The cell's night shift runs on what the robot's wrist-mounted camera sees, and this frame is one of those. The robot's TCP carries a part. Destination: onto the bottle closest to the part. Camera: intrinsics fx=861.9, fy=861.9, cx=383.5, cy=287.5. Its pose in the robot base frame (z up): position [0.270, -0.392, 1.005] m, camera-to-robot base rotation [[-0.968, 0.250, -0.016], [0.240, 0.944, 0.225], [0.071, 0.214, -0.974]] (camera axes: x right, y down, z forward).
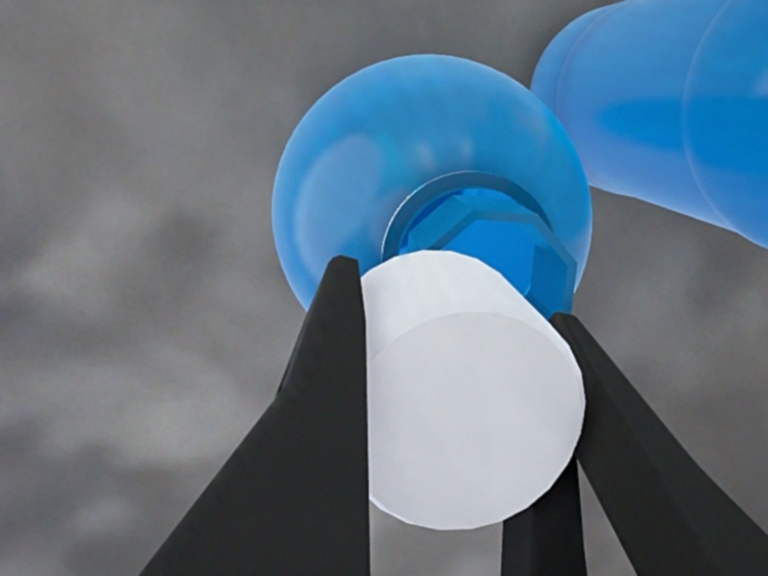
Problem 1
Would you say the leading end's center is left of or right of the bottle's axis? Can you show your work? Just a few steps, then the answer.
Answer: Leading end at (428, 352), bottle at (497, 289)
Gap along the axis ≈ 6.5 mm
Pushed straight on, it lands at (423, 340)
Its miss has a component of 72.5 px left
Scale that way ≈ 6.53 px/mm
Offset = 72.5 / 6.53 = 11.1 mm
Answer: Left

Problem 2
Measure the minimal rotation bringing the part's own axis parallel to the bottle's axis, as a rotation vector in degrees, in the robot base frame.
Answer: [5, 3, 0]

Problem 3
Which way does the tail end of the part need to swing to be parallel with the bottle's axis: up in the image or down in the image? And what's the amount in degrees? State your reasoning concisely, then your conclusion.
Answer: Leading end at (428, 352)
20 mm back along its center line: (459, 410)
If it were straight, that would be at (448, 399)
The difference has a component of 11.3 px down in the image
At about 7.73 px/mm, that's 11.3 / 7.73 = 1.5 mm
Its tail end leans asin(1.5 / 20) = 4° that way, so its leading end points up in the image
Answer: Up, 4°

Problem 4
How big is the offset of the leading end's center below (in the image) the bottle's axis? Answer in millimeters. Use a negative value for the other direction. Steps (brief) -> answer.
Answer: Leading end at (428, 352), bottle at (497, 289)
Gap along the axis ≈ 6.5 mm
Pushed straight on, it lands at (423, 340)
Its miss has a component of 50.0 px down in the image
Scale that way ≈ 6.39 px/mm
Offset = 50.0 / 6.39 = 7.8 mm
Answer: 7.8

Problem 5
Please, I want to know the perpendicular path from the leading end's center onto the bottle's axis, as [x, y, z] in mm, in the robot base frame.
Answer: [-12.6, -4.9, 0.0]

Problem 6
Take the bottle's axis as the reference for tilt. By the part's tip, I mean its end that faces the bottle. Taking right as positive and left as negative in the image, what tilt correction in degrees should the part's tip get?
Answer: 4°

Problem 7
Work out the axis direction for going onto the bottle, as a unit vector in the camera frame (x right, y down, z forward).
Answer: [-0.07, -0.21, 0.97]

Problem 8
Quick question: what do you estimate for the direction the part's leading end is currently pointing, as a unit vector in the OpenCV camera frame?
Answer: [-0.14, -0.28, 0.95]
